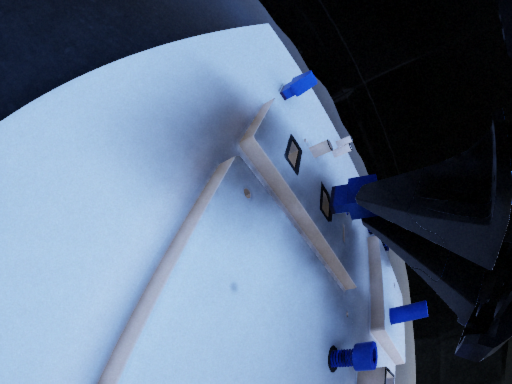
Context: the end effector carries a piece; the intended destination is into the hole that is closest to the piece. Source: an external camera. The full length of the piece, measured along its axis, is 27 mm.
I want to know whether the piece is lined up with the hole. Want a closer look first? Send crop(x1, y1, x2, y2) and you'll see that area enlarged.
crop(290, 160, 390, 260)
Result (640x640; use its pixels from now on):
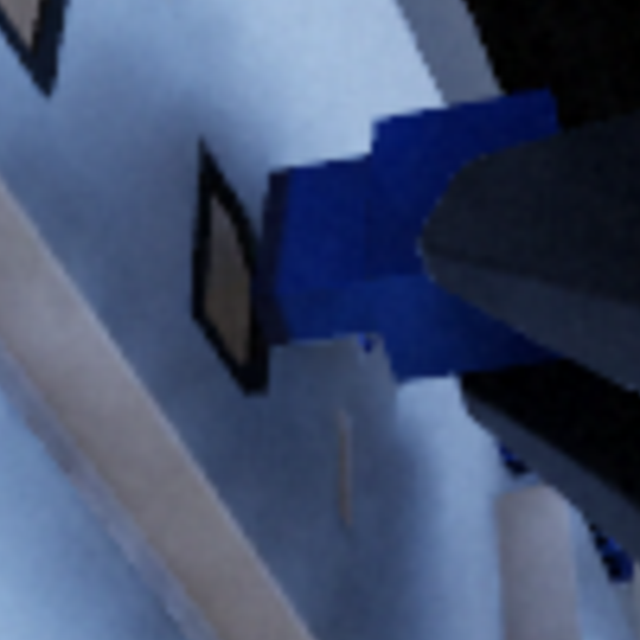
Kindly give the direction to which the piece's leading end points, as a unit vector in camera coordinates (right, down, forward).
[-0.83, 0.16, 0.53]
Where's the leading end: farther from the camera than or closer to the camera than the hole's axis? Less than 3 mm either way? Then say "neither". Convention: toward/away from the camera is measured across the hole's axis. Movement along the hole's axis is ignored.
neither
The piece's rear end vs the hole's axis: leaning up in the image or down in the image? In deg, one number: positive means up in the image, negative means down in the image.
-10
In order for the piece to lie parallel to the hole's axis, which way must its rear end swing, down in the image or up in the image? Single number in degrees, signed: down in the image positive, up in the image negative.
-10
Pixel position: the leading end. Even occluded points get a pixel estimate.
[272, 264]
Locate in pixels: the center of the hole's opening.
[233, 279]
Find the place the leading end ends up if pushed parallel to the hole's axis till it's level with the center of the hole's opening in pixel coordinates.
[232, 278]
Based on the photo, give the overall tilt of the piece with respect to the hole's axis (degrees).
10
